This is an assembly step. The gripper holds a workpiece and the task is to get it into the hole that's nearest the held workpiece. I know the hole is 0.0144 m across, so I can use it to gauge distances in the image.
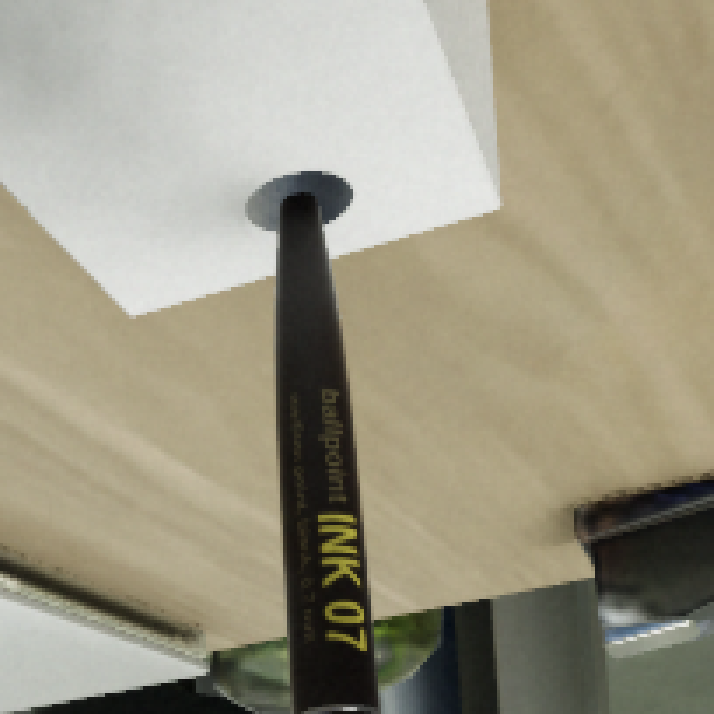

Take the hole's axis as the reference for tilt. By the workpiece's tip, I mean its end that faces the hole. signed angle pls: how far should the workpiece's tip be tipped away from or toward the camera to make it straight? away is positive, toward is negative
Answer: -6.4°
